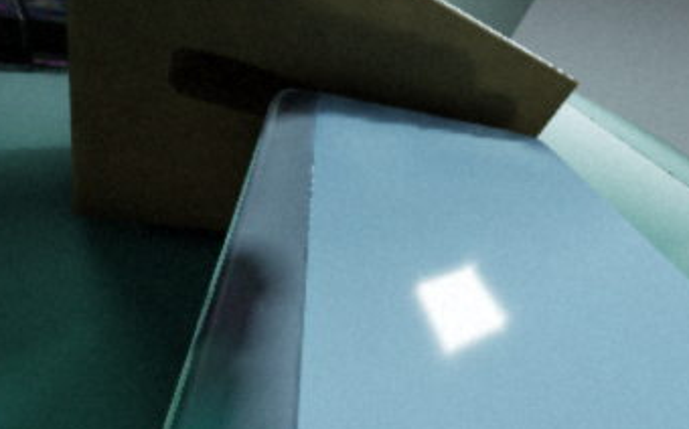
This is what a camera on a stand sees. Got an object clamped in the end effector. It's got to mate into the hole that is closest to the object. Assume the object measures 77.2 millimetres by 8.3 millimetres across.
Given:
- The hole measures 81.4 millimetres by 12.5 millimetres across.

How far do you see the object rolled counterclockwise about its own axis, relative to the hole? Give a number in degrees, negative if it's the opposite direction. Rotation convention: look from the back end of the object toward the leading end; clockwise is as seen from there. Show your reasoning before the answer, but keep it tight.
Across its leading end, its midline runs from (290, 96) to (519, 140)
Matched to the hole, that would run from (295, 77) to (511, 153)
So it's rolled about 8° counterclockwise
So: 8
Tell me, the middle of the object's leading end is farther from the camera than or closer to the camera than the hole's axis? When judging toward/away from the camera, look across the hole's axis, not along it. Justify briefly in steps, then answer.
Leading end at (423, 122), hole at (357, 123)
Gap along the axis ≈ 0.5 mm
Pushed straight in, it lands at (423, 121)
Its miss has a component of 19.0 px farther from the camera
Scale that way ≈ 3.06 px/mm
Offset = 19.0 / 3.06 = 6.2 mm
So: Farther
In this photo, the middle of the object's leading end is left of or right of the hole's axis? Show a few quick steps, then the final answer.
Leading end at (423, 122), hole at (357, 123)
Gap along the axis ≈ 0.5 mm
Pushed straight in, it lands at (423, 121)
Its miss has a component of 62.9 px right
Scale that way ≈ 3.58 px/mm
Offset = 62.9 / 3.58 = 17.6 mm
So: Right
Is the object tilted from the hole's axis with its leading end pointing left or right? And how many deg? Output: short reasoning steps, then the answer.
Leading end at (423, 122)
50 mm back along its center line: (504, 277)
If it were straight, that would be at (503, 280)
The difference has a component of 1.8 px right
At about 6.25 px/mm, that's 1.8 / 6.25 = 0.3 mm
Its back end leans asin(0.3 / 50) = 0° that way
So: 0 deg
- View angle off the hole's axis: 30 deg
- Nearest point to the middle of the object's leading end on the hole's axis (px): (357, 124)
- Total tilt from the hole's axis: 1 deg
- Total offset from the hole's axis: 18.6 mm
